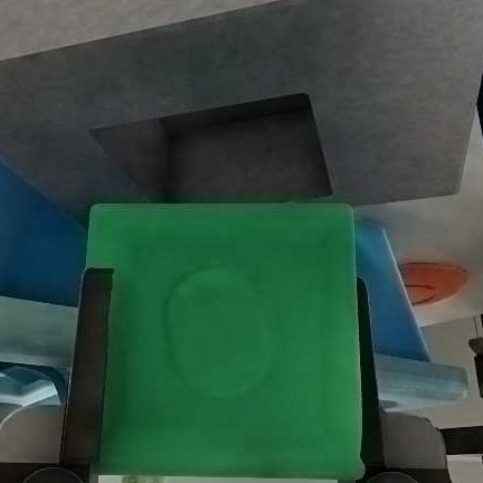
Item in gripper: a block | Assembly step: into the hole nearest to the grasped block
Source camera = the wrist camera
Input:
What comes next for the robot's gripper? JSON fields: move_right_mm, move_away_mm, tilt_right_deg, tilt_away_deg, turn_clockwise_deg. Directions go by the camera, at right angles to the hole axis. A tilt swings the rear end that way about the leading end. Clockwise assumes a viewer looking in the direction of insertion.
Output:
{"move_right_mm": -0.3, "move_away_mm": 8.8, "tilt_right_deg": 1, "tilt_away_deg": -4, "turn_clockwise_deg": -14}
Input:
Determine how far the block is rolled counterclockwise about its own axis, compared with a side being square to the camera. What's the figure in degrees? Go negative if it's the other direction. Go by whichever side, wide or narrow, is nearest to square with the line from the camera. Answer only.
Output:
2
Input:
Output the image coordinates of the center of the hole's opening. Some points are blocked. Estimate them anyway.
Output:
[222, 166]
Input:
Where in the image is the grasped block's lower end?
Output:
[224, 241]
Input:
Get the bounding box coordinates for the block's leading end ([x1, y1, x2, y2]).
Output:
[89, 200, 354, 269]
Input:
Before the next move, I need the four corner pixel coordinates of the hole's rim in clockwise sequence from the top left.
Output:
[86, 130], [308, 91], [333, 195], [165, 217]
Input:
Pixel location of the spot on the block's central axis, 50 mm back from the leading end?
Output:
[221, 452]
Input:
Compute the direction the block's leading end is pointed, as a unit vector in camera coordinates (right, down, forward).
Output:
[0.02, -0.96, 0.28]
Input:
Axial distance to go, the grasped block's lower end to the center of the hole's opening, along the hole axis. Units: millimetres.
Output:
26.0 mm
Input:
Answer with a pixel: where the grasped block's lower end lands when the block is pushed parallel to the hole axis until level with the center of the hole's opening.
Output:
[223, 150]
